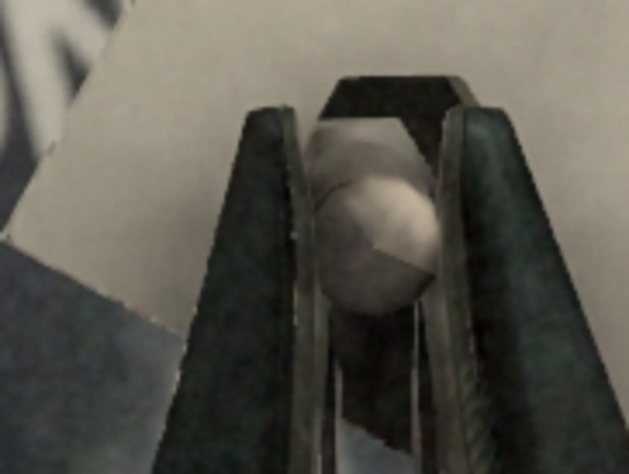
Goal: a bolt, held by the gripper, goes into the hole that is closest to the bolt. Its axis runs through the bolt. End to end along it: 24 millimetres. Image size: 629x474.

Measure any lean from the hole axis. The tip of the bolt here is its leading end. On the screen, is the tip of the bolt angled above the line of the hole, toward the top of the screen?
Yes
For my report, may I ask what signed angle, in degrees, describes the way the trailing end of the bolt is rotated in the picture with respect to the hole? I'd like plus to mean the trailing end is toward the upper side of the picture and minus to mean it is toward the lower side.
-5°
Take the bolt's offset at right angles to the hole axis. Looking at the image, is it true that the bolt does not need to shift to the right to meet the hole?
No
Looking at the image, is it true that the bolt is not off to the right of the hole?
Yes
